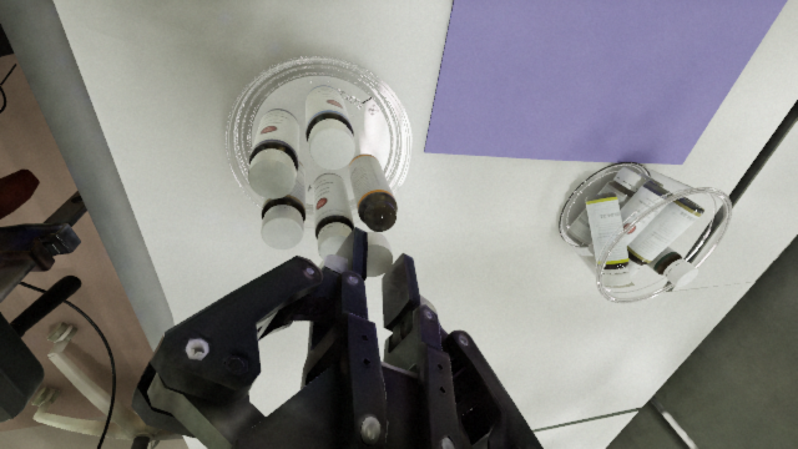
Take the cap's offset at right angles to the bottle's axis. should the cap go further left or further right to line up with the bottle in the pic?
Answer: further right

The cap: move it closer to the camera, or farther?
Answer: Closer
